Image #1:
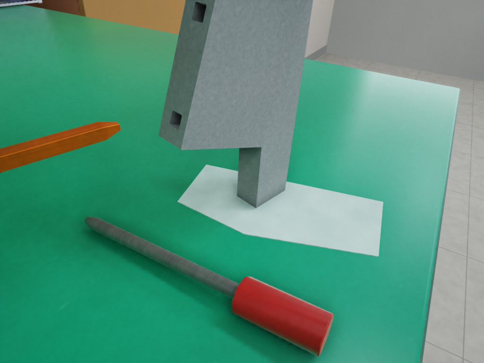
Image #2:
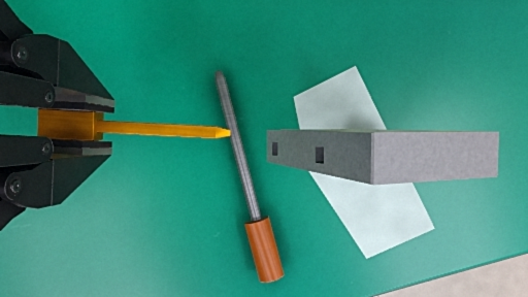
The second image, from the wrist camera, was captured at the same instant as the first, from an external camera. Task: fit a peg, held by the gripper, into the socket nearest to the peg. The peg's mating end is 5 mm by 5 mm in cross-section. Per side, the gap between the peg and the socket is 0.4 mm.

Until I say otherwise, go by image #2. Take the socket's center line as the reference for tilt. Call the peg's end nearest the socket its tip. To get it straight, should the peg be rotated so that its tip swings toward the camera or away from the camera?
Away from the camera

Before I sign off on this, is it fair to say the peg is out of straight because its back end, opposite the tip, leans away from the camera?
Yes

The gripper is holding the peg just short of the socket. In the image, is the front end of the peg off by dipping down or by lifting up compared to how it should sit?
down

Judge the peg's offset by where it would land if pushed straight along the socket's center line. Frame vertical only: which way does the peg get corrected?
Toward the bottom

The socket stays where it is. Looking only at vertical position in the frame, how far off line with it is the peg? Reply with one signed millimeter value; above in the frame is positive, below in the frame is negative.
+7.0 mm

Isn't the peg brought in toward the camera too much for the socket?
No
